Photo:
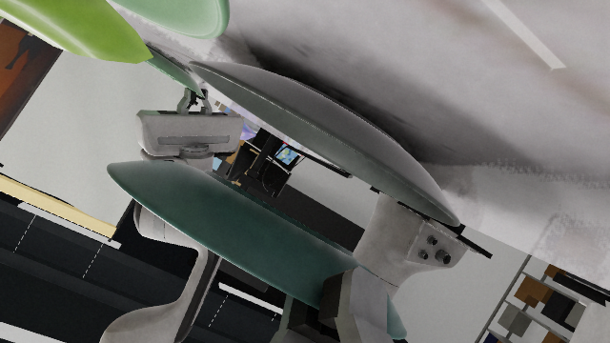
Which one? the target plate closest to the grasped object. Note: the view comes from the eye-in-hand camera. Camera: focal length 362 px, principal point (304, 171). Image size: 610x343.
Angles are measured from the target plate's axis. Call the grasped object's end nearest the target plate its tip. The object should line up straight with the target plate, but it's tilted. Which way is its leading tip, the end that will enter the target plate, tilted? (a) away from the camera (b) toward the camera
a
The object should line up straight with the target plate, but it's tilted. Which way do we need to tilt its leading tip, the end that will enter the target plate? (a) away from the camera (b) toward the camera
b
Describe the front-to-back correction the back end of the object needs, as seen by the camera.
Leaning away from the camera
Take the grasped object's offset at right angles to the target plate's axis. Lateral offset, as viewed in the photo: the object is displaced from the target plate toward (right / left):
Left
